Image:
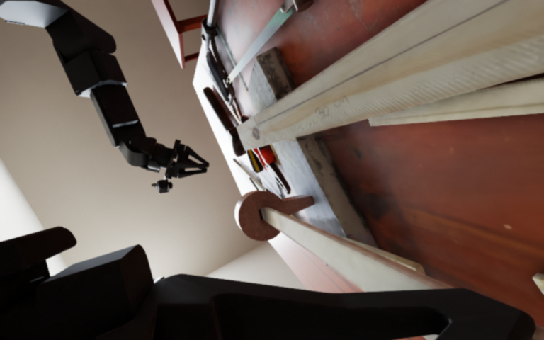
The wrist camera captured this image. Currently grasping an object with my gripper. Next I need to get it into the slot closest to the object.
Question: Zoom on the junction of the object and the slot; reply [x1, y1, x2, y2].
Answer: [210, 160, 310, 260]
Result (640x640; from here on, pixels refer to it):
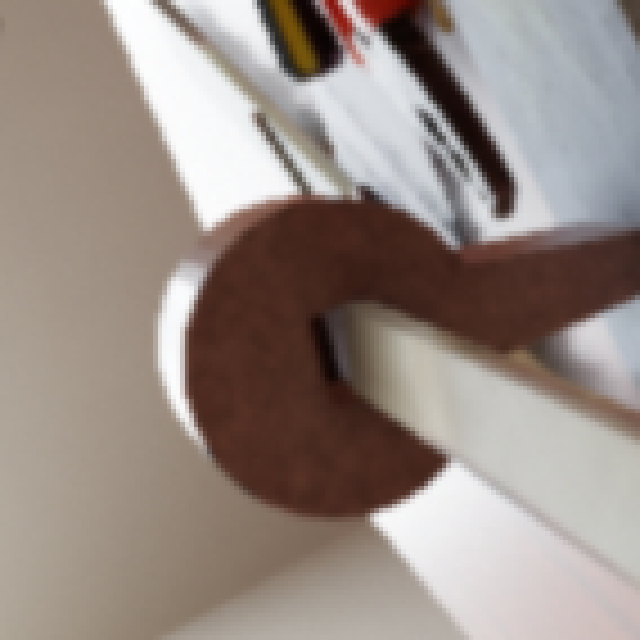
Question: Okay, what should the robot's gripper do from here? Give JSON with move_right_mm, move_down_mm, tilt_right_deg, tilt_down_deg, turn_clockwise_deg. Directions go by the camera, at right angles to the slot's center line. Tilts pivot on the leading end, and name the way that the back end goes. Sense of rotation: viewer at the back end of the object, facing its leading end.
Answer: {"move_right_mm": -4.0, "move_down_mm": 2.2, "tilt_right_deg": 2, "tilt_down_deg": -1, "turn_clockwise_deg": -10}
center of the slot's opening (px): (341, 356)
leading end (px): (361, 344)
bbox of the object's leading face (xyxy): [341, 300, 381, 389]
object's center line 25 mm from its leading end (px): (389, 361)
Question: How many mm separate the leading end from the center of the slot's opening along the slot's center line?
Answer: Unclear from nearly end-on: roughly 0 to 22 mm. A side view would settle it.
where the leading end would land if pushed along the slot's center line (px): (361, 344)
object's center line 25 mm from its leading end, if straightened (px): (394, 358)
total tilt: 2°
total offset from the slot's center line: 4.5 mm
